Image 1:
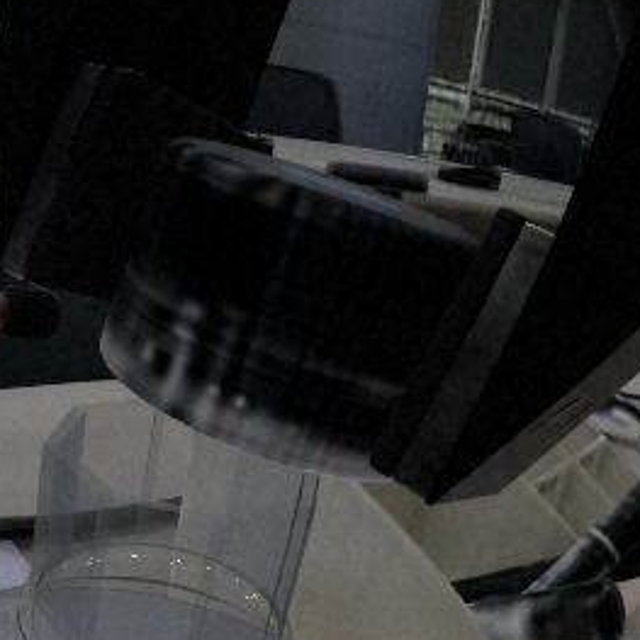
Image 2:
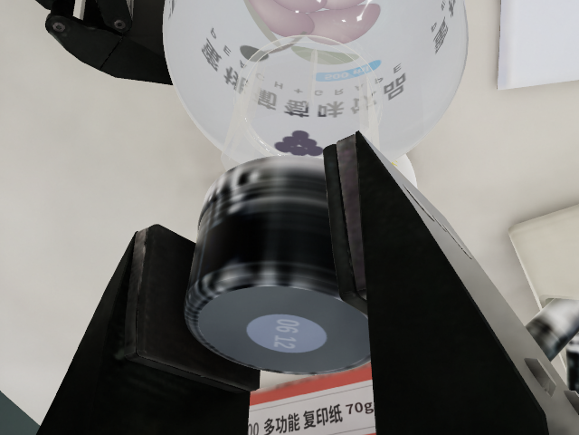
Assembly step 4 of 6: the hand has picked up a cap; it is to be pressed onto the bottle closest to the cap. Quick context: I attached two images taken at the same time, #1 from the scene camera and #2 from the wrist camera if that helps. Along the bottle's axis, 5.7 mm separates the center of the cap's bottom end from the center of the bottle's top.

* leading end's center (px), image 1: [267, 397]
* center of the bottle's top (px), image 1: [187, 451]
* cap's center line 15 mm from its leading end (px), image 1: [320, 242]
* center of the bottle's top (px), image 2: [301, 168]
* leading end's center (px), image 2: [298, 223]
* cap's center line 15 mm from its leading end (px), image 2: [289, 302]
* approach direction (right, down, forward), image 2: [0.07, -0.68, 0.73]
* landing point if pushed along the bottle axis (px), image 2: [300, 200]
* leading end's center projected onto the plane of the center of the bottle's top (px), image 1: [256, 453]
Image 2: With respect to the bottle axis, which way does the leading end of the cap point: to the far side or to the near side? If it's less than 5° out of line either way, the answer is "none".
near side
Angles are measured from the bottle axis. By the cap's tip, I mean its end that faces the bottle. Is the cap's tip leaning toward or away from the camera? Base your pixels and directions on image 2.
It's leaning toward the camera.
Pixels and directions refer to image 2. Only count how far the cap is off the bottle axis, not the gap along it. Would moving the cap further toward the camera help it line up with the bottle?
Yes
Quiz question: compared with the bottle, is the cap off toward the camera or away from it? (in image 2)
Away from it
